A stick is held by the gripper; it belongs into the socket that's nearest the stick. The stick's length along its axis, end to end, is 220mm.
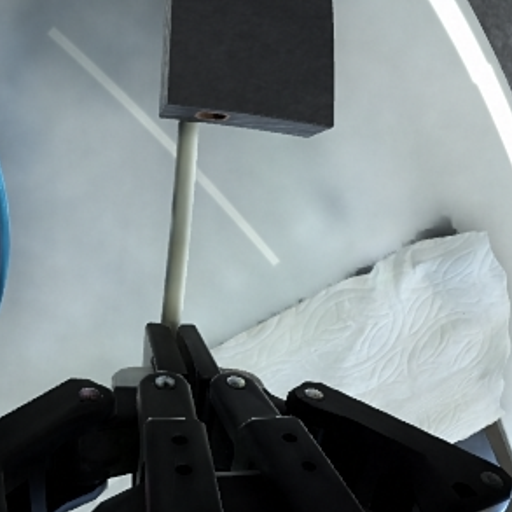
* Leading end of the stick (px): (188, 120)
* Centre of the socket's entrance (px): (211, 116)
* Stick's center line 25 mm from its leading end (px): (181, 207)
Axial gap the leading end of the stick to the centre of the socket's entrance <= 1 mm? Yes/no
Yes
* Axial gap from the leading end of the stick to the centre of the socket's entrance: 0.6 mm
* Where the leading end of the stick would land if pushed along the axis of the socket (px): (188, 118)
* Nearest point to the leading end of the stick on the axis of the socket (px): (211, 118)
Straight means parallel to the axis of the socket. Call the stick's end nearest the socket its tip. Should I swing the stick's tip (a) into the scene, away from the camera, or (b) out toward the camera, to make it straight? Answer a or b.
a
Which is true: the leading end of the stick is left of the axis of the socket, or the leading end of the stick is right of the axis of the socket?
Left
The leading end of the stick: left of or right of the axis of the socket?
Left
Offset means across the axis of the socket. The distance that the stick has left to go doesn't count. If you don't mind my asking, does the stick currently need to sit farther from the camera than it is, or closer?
closer
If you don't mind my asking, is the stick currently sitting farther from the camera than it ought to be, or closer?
farther
